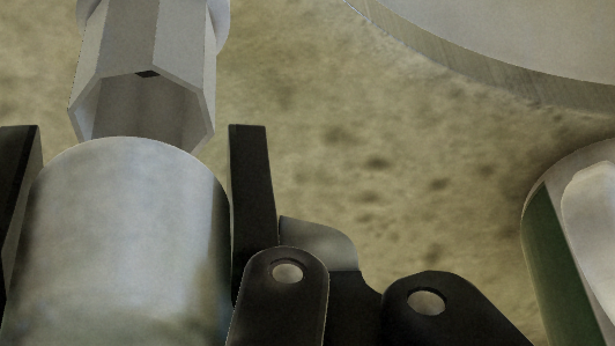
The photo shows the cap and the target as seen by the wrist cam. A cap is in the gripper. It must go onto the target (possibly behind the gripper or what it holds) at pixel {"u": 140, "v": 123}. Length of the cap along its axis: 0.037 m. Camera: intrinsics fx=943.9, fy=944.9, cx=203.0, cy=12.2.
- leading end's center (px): [129, 209]
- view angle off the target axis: 41°
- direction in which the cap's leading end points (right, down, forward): [0.01, -0.50, 0.87]
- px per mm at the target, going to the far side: 3.8
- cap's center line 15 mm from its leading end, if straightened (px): [121, 276]
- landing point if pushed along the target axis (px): [142, 106]
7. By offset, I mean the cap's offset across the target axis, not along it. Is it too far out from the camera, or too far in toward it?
Too far in toward the camera, 4 mm.
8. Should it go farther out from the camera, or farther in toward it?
Farther out from the camera, 4 mm.
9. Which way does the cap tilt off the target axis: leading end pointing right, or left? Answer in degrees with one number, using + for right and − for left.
0
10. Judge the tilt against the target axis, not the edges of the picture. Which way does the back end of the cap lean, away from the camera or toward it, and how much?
Toward the camera, 4 degrees.
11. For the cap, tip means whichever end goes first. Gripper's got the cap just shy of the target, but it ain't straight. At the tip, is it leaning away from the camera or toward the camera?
Away
